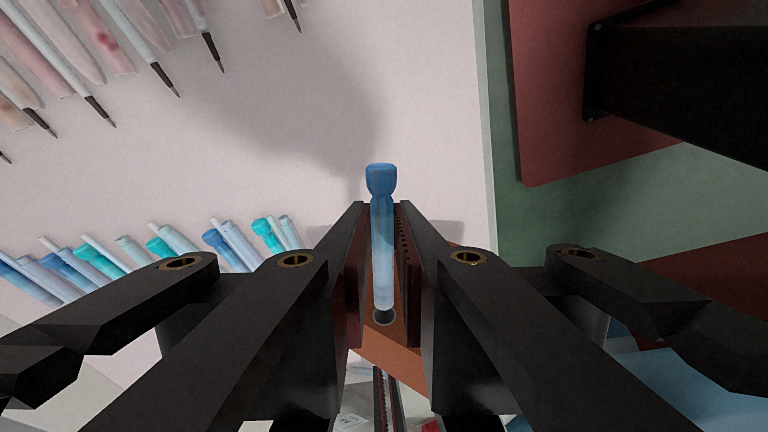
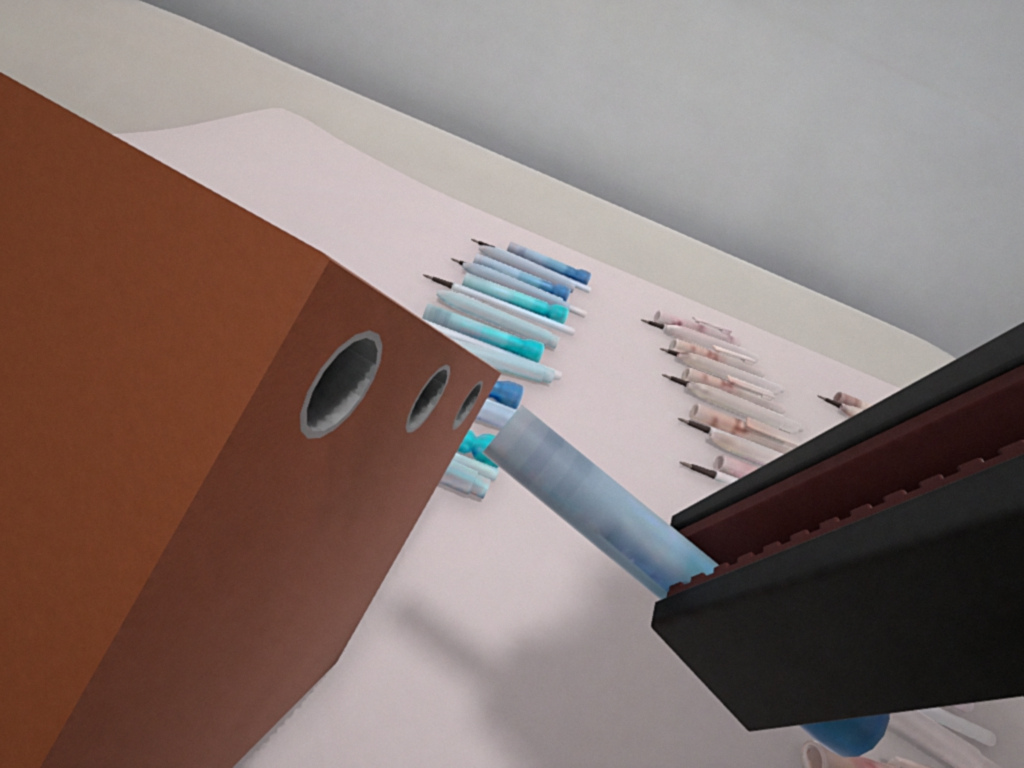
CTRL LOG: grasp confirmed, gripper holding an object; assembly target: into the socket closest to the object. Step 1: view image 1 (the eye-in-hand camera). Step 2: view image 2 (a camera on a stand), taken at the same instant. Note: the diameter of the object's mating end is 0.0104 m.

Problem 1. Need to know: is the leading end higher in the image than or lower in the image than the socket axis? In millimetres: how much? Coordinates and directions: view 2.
higher, 2.0 mm

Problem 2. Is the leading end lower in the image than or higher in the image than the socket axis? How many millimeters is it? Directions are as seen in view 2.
higher, 2.0 mm

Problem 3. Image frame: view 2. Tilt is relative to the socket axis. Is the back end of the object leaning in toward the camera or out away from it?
away

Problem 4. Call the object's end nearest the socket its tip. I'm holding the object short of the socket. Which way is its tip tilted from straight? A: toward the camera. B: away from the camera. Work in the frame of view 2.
A

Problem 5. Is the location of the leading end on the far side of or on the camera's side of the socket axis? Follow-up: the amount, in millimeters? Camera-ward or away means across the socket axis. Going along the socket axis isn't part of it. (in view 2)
camera's side, 1.6 mm

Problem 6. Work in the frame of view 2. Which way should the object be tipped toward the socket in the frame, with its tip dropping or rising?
dropping

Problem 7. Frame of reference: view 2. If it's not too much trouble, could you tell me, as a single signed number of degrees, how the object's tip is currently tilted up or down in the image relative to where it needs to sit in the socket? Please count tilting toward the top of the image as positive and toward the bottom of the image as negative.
+9°
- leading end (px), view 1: (383, 303)
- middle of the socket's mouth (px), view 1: (384, 314)
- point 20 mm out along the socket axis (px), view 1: (383, 292)
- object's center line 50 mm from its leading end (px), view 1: (382, 218)
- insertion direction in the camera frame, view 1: [0.02, 0.82, 0.57]
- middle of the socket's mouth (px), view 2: (428, 398)
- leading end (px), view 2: (502, 428)
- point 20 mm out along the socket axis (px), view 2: (527, 456)
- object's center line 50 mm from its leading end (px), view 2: (735, 619)
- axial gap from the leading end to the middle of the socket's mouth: 14.0 mm
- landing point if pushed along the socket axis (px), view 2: (432, 387)
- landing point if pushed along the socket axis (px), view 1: (384, 318)

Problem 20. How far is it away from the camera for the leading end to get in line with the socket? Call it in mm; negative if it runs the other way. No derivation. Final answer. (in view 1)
+2.6
